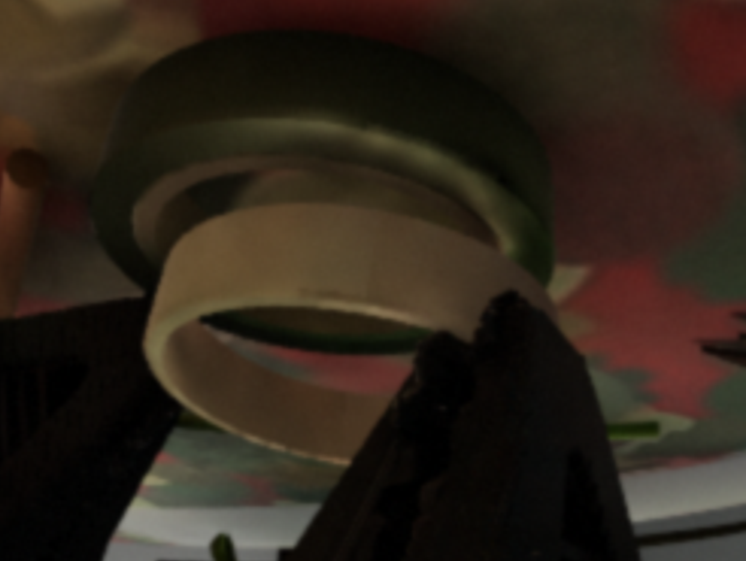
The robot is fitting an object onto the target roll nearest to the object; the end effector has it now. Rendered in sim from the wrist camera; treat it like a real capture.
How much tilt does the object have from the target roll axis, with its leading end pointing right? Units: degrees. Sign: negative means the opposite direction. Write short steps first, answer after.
Leading end at (358, 322)
10 mm back along its center line: (348, 396)
If it were straight, that would be at (353, 398)
The difference has a component of 4.8 px left
At about 8.46 px/mm, that's 4.8 / 8.46 = 0.6 mm
Its tail end leans asin(0.6 / 10) = 3° that way, so its leading end points right
=> 3

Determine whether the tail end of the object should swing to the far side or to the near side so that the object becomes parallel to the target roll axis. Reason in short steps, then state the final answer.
If it were straight, the object would be seen about 66° from end-on
It's seen about 62° from end-on
Its tail end leans 66 - 62 = 4° to the near side, so its leading end points to the far side
=> Far side

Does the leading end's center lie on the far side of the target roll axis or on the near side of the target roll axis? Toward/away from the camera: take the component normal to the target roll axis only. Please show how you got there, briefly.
Leading end at (358, 322), target roll at (318, 266)
Gap along the axis ≈ 9.0 mm
Pushed straight on, it lands at (364, 260)
Its miss has a component of 11.9 px to the near side
Scale that way ≈ 3.59 px/mm
Offset = 11.9 / 3.59 = 3.3 mm
=> Near side
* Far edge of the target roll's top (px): (313, 355)
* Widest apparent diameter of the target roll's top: 474 px
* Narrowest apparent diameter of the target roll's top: 231 px
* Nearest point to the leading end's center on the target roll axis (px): (311, 327)
